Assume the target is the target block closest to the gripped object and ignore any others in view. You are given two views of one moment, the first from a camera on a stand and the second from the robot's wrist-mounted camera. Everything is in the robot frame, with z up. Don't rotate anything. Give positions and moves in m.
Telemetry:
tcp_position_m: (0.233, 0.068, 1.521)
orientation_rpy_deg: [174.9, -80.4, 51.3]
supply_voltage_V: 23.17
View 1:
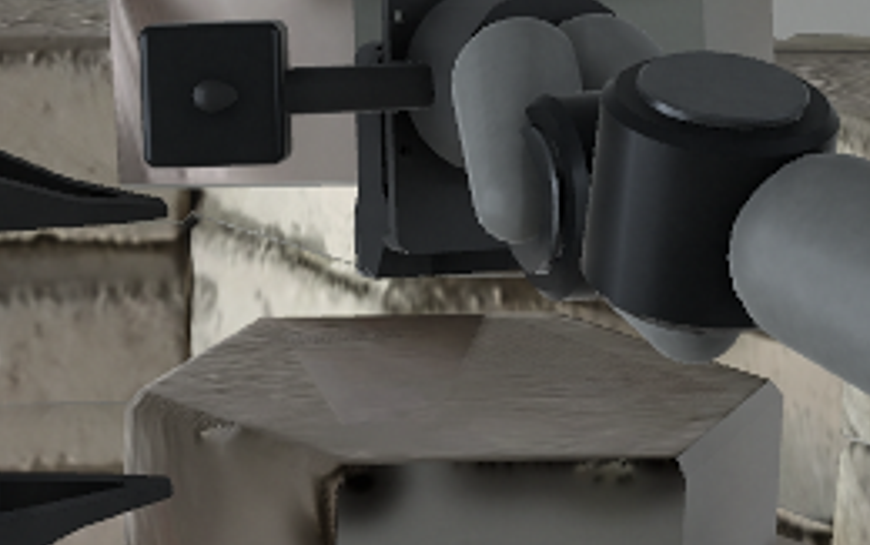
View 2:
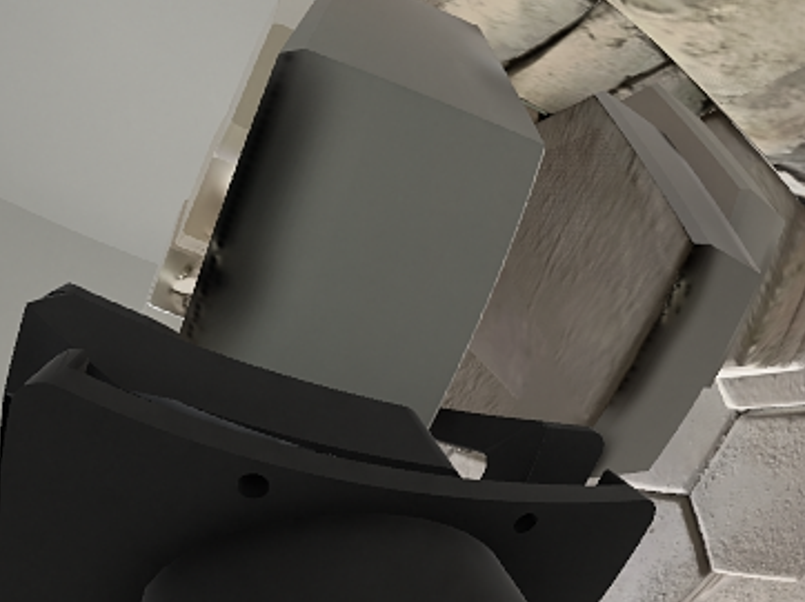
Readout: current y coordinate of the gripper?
0.068 m
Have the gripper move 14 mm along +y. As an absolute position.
(0.233, 0.082, 1.521)
